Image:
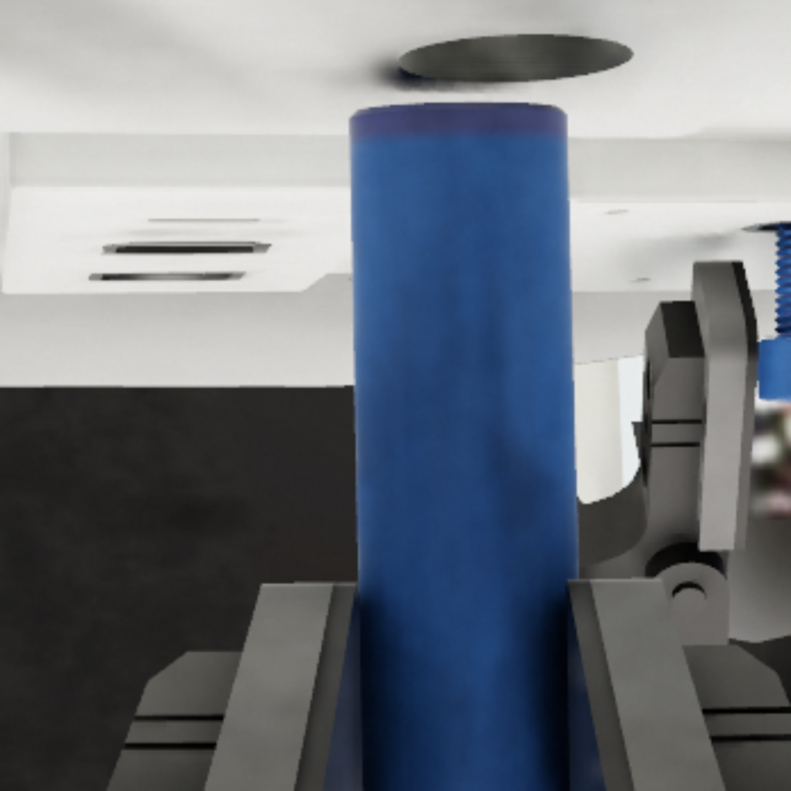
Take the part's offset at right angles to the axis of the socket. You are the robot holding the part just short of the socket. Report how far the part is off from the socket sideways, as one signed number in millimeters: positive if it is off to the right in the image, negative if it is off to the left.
-4.3 mm
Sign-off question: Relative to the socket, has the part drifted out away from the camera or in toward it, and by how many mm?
Out away from the camera, 3.1 mm
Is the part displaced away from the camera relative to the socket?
Yes
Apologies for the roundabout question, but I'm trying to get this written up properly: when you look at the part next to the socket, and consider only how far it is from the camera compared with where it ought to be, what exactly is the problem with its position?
It's too far from the camera
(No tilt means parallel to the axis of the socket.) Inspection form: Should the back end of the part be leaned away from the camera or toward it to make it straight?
The back end should be leaned 6° toward the camera.
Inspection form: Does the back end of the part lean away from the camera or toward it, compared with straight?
The back end leans 6° away from the camera.
